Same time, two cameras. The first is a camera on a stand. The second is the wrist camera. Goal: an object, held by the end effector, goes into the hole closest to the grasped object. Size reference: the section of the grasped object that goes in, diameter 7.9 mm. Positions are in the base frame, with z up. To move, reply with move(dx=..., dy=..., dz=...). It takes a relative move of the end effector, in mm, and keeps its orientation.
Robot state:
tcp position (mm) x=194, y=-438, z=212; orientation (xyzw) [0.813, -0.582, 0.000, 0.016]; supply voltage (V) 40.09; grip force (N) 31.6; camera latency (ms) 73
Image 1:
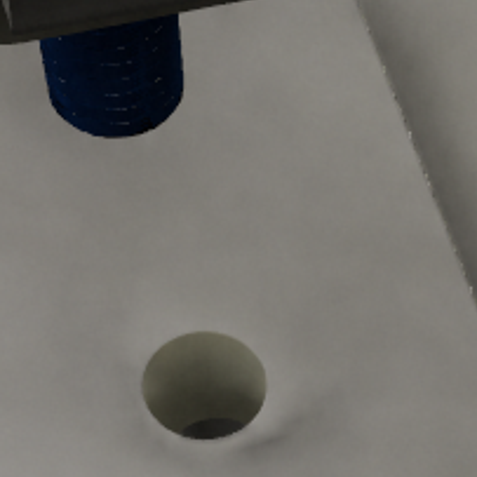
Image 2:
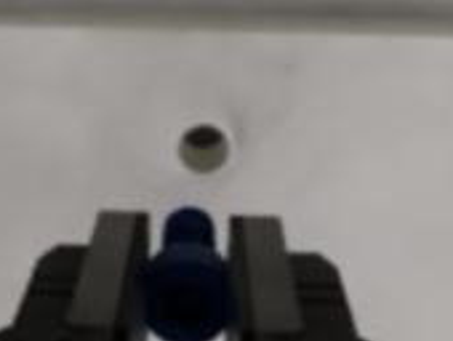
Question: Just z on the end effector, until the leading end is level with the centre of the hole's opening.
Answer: move(dx=0, dy=0, dz=-32)

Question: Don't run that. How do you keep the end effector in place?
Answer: move(dx=0, dy=0, dz=0)
